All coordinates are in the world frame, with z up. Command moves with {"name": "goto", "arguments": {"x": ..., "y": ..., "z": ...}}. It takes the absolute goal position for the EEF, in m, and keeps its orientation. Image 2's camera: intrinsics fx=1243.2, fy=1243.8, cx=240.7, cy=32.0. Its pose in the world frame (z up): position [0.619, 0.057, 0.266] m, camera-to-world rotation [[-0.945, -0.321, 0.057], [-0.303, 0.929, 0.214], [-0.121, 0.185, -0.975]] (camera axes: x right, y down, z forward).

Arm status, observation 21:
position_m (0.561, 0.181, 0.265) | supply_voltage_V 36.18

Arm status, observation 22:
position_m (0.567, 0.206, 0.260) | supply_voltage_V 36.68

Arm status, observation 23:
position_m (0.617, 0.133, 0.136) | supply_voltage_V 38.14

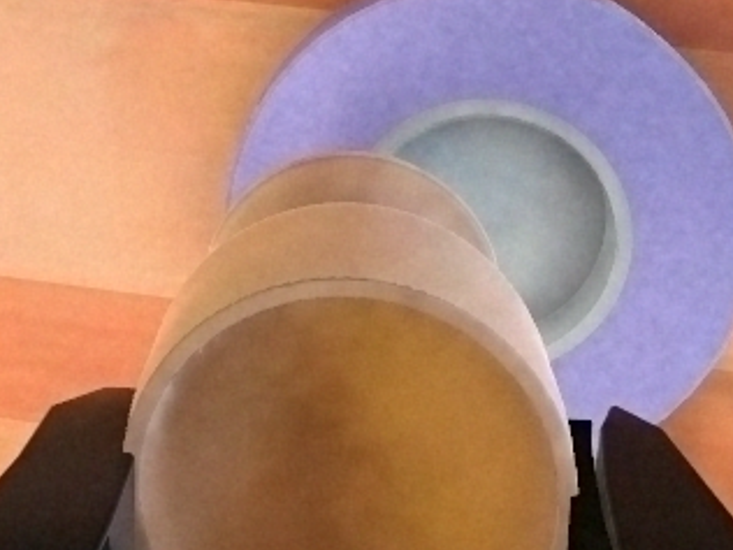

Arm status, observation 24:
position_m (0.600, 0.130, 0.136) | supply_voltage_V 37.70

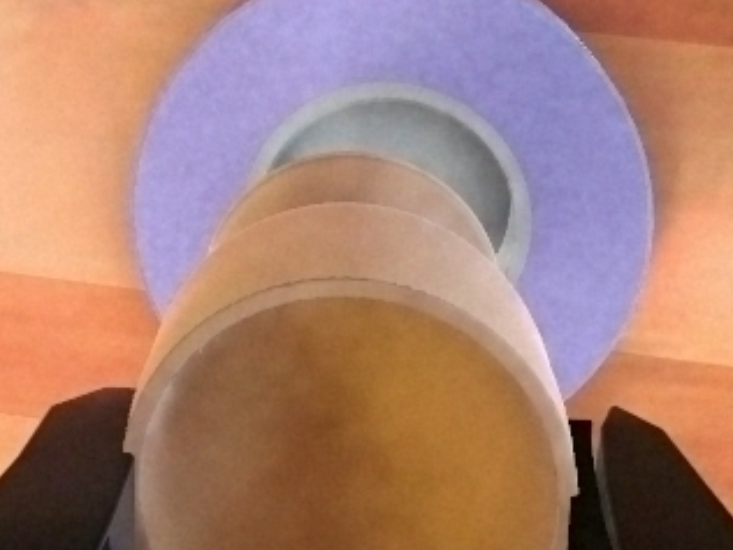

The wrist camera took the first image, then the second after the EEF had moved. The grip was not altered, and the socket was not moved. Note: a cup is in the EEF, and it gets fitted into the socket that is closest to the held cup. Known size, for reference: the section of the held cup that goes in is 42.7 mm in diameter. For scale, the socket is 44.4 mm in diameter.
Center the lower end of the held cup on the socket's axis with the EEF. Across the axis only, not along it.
{"name": "goto", "arguments": {"x": 0.595, "y": 0.131, "z": 0.136}}

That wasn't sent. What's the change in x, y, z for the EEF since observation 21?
(0.039, -0.051, -0.129)

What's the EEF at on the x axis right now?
0.600
